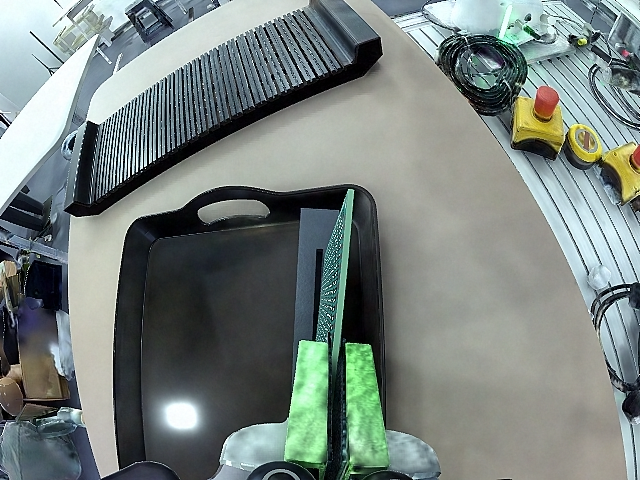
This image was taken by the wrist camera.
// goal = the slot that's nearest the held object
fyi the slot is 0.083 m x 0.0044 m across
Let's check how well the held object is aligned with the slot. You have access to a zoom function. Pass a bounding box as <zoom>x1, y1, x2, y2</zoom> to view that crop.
<zoom>200, 160, 450, 410</zoom>
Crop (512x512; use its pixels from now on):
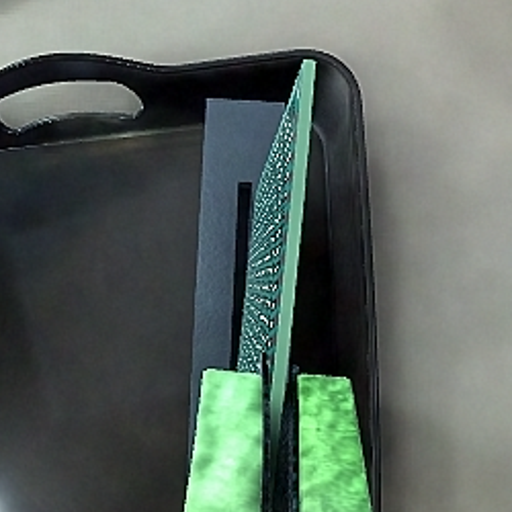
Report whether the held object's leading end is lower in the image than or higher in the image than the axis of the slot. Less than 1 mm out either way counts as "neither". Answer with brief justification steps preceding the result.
Leading end at (244, 323), slot at (239, 314)
Gap along the axis ≈ 1.3 mm
Pushed straight in, it lands at (244, 322)
Its miss has a component of 8.0 px down in the image
Scale that way ≈ 3.23 px/mm
Offset = 8.0 / 3.23 = 2.5 mm
Answer: lower
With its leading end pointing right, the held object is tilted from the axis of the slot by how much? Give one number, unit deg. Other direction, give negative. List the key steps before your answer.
Leading end at (244, 323)
50 mm back along its center line: (252, 336)
If it were straight, that would be at (255, 333)
The difference has a component of 3.4 px left
At about 4.41 px/mm, that's 3.4 / 4.41 = 0.8 mm
Its back end leans asin(0.8 / 50) = 1° that way, so its leading end points right
Answer: 1
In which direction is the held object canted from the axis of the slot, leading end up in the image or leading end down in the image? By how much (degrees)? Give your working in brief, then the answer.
Leading end at (244, 323)
50 mm back along its center line: (252, 336)
If it were straight, that would be at (255, 333)
The difference has a component of 2.8 px down in the image
At about 4.36 px/mm, that's 2.8 / 4.36 = 0.6 mm
Its back end leans asin(0.6 / 50) = 1° that way, so its leading end points up in the image
Answer: up, 1°
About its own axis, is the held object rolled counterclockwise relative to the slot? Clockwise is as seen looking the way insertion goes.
no
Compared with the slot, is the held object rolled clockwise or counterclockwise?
clockwise
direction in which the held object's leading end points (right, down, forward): [-0.04, 0.19, 0.98]
